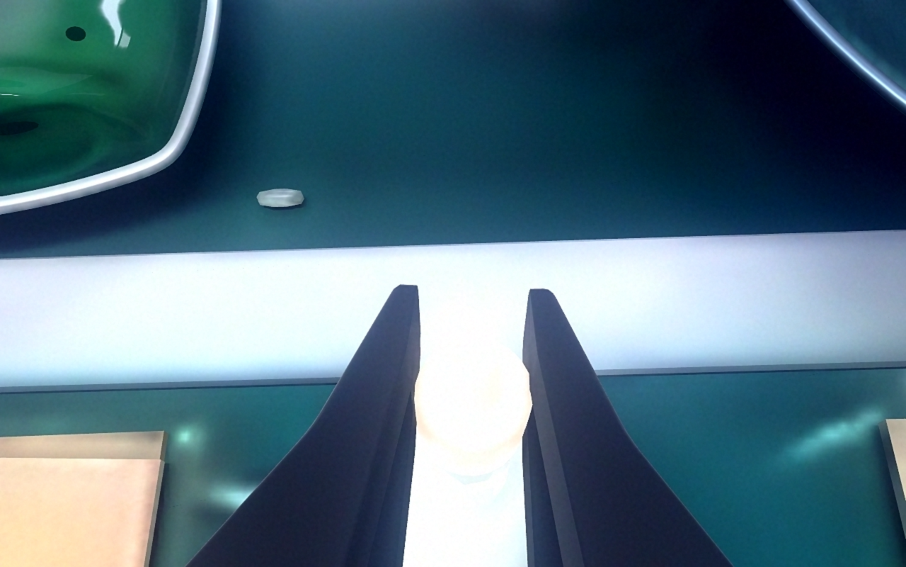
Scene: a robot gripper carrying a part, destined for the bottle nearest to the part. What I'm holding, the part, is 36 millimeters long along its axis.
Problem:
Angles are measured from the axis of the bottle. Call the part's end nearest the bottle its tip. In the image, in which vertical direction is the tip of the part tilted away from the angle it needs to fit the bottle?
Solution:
Up

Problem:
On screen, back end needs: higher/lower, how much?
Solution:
Higher, 3°

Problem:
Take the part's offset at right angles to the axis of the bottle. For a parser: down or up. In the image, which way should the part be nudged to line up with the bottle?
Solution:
down

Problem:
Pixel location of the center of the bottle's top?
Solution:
(470, 454)

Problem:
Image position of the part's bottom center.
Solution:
(470, 421)

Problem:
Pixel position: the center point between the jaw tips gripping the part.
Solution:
(472, 313)

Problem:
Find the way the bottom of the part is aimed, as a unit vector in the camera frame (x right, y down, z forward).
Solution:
[0.02, 0.40, 0.92]

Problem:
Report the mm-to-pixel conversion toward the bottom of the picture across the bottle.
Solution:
6.0

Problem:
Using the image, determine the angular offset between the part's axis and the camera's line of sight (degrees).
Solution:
13°

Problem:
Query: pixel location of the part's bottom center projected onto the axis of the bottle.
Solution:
(470, 443)

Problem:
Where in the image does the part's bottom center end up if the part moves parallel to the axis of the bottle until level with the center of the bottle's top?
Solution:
(470, 432)
